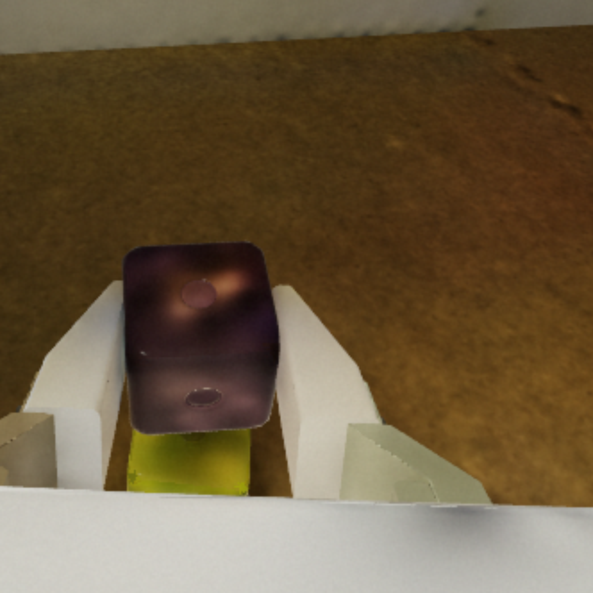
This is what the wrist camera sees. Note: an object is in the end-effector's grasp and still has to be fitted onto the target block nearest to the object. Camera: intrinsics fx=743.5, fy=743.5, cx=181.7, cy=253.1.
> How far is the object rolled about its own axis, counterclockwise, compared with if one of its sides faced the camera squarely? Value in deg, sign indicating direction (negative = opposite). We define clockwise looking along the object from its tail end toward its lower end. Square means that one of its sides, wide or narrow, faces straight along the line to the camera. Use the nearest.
7.7
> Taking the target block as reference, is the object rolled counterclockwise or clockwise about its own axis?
counterclockwise
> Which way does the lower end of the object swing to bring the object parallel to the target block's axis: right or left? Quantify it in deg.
1.1° left
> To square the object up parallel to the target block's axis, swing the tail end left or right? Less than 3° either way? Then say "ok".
ok
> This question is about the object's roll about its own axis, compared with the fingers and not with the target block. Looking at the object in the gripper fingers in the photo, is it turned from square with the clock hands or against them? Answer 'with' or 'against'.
against
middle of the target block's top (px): [191, 428]
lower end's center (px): [194, 376]
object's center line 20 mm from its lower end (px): [197, 332]
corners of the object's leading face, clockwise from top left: [128, 328], [249, 322], [268, 430], [133, 439]
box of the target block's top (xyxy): [127, 375, 249, 487]
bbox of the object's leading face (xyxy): [128, 322, 268, 439]
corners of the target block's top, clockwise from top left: [142, 375], [249, 385], [245, 487], [127, 476]
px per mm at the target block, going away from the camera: 3.0
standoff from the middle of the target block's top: 28.0 mm
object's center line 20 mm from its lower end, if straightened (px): [198, 333]
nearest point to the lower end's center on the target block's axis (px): [195, 377]
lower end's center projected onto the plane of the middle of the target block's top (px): [190, 427]
